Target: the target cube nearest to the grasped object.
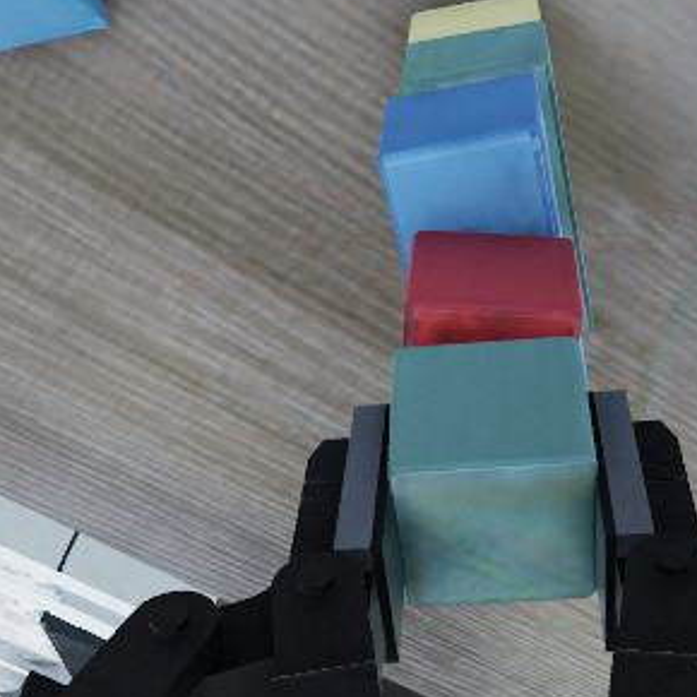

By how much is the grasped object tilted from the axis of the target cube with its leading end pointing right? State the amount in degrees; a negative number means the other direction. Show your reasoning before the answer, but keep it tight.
Leading end at (490, 411)
20 mm back along its center line: (493, 498)
If it were straight, that would be at (490, 483)
The difference has a component of 2.8 px right
At about 6.61 px/mm, that's 2.8 / 6.61 = 0.4 mm
Its back end leans asin(0.4 / 20) = 1° that way, so its leading end points left
Final answer: -1

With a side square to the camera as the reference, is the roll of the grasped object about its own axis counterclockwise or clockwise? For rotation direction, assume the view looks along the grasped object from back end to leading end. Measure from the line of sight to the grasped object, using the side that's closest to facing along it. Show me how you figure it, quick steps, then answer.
Across its leading end, its midline runs from (401, 416) to (580, 406)
Square to the camera, that would run from (400, 414) to (580, 408)
So it's rolled about 2° counterclockwise
Final answer: counterclockwise

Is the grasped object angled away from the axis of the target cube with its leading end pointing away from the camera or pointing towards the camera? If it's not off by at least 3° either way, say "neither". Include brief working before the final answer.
If it were straight, the grasped object would be seen about 33° from end-on
It's seen about 42° from end-on
Its back end leans 42 - 33 = 9° away from the camera, so its leading end points towards the camera
Final answer: towards

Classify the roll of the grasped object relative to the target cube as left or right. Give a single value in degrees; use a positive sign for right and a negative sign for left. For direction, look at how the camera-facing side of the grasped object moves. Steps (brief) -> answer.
Across its leading end, its midline runs from (401, 416) to (580, 406)
Matched to the target cube, that would run from (400, 408) to (579, 414)
So it's rolled about 7° left
Final answer: -7

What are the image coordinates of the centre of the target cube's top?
(488, 385)

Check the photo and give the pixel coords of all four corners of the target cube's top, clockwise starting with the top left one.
(406, 303), (582, 313), (564, 460), (401, 451)

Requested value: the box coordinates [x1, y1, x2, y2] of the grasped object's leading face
[390, 332, 580, 482]

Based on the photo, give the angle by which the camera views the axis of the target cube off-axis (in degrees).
32

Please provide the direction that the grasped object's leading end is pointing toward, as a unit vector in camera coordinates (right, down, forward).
[0.00, -0.68, 0.73]

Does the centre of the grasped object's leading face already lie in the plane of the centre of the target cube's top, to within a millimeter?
no

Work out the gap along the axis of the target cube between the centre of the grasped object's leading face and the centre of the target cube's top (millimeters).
7.8

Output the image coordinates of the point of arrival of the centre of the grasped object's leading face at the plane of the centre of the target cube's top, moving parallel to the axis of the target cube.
(490, 386)
